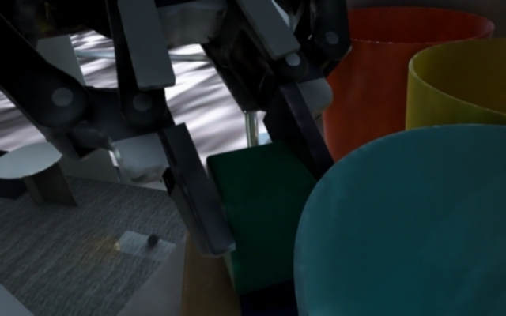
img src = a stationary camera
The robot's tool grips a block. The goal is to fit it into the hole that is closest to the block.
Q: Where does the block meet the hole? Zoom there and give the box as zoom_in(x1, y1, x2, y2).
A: zoom_in(180, 66, 430, 316)
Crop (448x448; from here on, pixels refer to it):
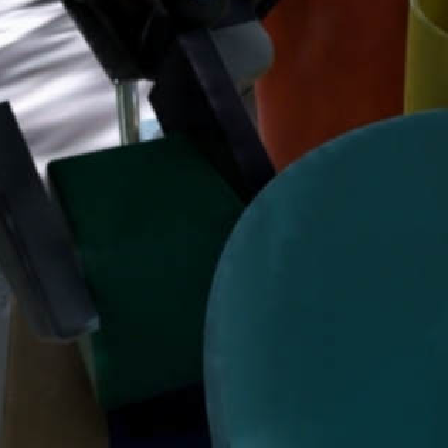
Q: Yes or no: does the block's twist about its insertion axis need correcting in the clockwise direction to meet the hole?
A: Yes
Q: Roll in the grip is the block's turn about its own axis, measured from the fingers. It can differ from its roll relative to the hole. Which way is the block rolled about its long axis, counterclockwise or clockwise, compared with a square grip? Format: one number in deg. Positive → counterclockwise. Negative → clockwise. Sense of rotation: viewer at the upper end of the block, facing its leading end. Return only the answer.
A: -10
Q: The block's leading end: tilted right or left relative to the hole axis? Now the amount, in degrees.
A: left, 1°
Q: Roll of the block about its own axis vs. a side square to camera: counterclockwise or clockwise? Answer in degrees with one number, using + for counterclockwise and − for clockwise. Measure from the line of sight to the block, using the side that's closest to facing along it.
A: 17
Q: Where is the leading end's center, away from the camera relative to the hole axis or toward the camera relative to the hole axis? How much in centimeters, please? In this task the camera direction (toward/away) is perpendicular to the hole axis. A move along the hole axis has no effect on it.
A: away, 0.46 cm
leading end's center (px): (148, 338)
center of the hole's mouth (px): (192, 365)
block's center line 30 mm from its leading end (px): (141, 212)
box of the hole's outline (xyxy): [115, 304, 285, 439]
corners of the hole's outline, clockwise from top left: (115, 320), (244, 304), (285, 418), (128, 439)
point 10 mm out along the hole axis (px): (192, 327)
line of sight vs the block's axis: 41°
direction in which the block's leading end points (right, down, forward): [0.05, 0.84, 0.54]
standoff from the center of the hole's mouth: 0.23 cm
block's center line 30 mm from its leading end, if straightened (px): (139, 212)
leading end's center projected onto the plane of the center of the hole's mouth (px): (148, 346)
